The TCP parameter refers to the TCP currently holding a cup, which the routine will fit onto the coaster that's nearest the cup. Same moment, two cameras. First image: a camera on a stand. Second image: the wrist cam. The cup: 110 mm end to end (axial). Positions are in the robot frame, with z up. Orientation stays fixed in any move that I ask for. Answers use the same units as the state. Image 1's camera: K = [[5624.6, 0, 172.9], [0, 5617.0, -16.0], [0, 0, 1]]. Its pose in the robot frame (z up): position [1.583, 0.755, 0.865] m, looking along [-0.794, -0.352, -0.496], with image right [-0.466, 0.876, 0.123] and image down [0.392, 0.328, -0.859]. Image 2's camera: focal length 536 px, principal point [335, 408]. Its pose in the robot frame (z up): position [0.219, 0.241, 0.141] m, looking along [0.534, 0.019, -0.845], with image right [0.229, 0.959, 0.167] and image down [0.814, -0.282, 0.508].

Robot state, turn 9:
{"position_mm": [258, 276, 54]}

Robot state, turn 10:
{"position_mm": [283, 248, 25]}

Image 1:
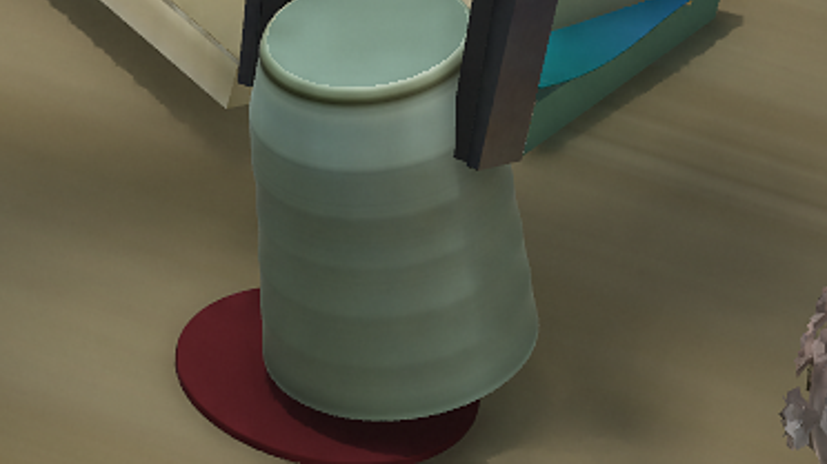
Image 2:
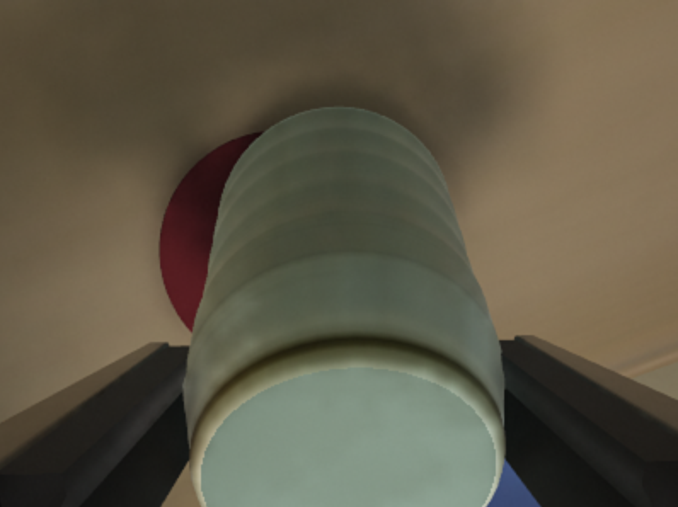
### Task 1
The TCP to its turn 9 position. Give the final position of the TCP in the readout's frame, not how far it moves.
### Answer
[258, 276, 54]
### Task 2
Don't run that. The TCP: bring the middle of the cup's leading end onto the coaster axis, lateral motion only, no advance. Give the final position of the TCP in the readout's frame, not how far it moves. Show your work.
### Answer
Now at [283, 248, 25]
Move by [9, -18, 0]
x: 283 + 9 = 292
y: 248 - 18 = 230
z: 25 + 0 = 25
Answer: [292, 230, 25]
